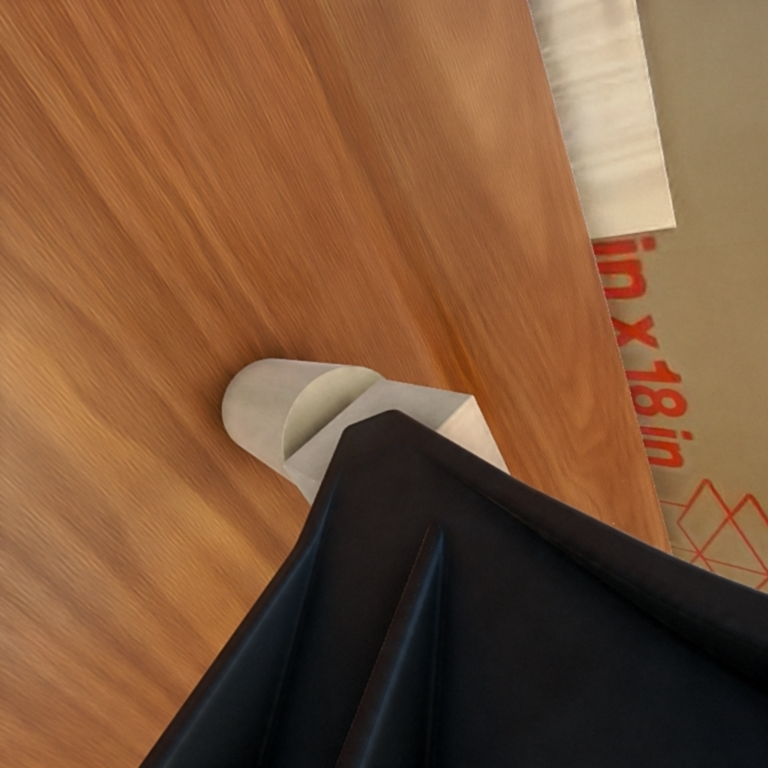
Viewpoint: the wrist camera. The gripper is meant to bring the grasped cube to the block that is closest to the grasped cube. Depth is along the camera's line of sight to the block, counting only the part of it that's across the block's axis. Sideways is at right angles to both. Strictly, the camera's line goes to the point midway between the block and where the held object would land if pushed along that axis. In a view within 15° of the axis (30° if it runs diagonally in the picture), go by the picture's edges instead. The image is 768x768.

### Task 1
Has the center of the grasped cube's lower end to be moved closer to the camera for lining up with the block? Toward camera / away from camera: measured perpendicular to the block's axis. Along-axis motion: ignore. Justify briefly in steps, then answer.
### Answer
Leading end at [365, 470], block at [347, 434]
Gap along the axis ≈ 7.5 mm
Pushed straight on, it lands at [347, 459]
Its miss has a component of 12.7 px farther from the camera
Scale that way ≈ 3.53 px/mm
Offset = 12.7 / 3.53 = 3.6 mm
Answer: Yes
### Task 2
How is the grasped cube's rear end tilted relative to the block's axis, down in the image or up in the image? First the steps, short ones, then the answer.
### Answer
Leading end at [365, 470]
10 mm back along its center line: [392, 482]
If it were straight, that would be at [391, 486]
The difference has a component of 4.1 px up in the image
At about 4.94 px/mm, that's 4.1 / 4.94 = 0.8 mm
Its rear end leans asin(0.8 / 10) = 5° that way, so its leading end points down in the image
Answer: Up
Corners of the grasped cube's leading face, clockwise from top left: [280, 464], [379, 376], [433, 475], [350, 562]
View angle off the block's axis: 36°
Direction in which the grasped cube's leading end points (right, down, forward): [-0.60, -0.13, 0.79]
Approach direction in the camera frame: [-0.57, -0.20, 0.80]
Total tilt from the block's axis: 5°
